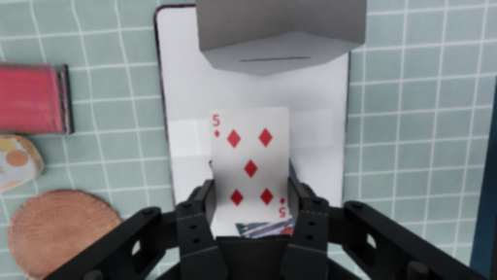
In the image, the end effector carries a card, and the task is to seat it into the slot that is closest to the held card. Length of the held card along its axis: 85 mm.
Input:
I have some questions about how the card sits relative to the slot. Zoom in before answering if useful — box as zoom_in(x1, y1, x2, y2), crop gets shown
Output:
zoom_in(60, 0, 340, 280)
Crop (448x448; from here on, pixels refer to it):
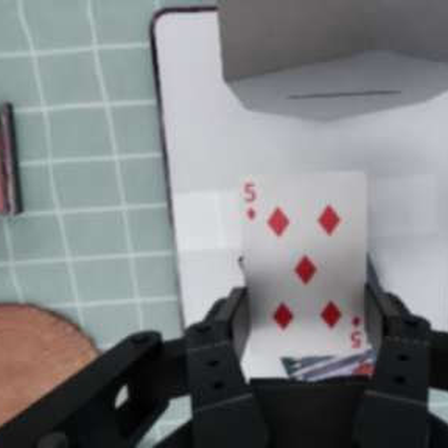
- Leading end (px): (301, 172)
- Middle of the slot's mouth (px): (344, 94)
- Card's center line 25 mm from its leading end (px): (303, 230)
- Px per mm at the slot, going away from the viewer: 0.5
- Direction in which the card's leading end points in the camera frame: [-0.03, -0.98, -0.18]
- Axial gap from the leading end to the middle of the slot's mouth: 34.6 mm
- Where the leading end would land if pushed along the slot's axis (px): (297, 86)
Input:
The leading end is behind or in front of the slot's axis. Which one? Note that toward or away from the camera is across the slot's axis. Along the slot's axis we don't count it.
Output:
In front
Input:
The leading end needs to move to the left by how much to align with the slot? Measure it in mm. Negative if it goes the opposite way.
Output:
-20.3
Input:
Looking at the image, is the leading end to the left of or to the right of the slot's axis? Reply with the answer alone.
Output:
Left
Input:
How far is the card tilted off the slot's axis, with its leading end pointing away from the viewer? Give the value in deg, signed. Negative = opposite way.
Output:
-1.2
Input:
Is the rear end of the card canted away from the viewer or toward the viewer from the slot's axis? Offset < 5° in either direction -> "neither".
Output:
neither
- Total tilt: 1.5°
